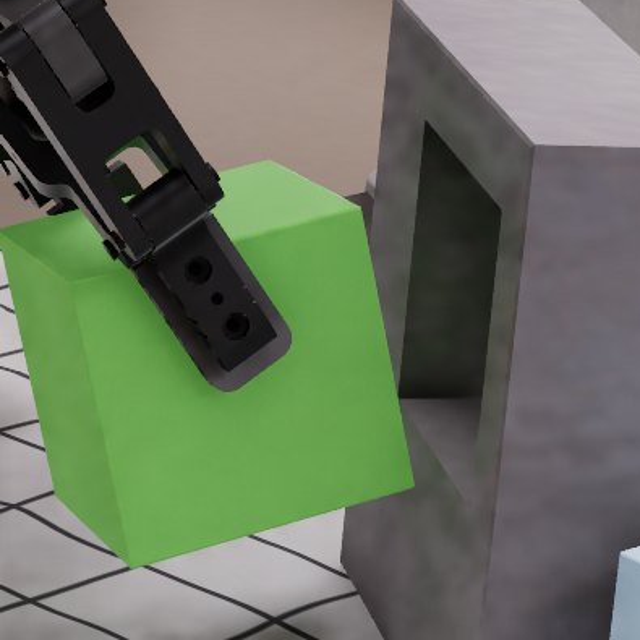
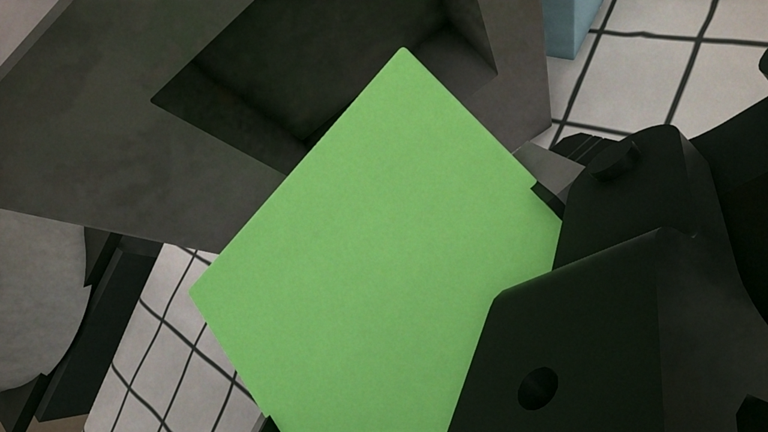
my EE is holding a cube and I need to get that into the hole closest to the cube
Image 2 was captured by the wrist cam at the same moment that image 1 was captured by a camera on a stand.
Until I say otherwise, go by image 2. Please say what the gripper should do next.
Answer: Tilt the cube's rear end 10° left and 12° toward the camera, pivoting on its leading end. Roll it 7° clockwise, as seen from its rear end. Shift the cube 16.4 mm right and 12.6 mm toward the camera. Then push it straight in.
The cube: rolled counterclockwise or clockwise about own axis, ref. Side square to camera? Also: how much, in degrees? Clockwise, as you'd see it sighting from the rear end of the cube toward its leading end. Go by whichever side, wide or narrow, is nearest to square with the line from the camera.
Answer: Counterclockwise, 19°
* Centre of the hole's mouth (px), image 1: (447, 309)
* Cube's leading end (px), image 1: (341, 319)
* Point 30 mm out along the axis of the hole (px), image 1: (323, 307)
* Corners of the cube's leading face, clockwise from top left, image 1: (270, 158), (361, 205), (416, 488), (322, 422)
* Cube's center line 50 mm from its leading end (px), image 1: (144, 372)
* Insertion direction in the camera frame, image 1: [0.95, 0.01, 0.30]
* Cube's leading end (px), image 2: (356, 191)
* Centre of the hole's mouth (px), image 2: (362, 85)
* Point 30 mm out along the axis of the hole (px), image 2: (413, 164)
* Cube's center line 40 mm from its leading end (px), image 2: (450, 305)
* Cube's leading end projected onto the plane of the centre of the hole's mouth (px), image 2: (329, 140)
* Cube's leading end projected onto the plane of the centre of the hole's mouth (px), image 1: (425, 320)
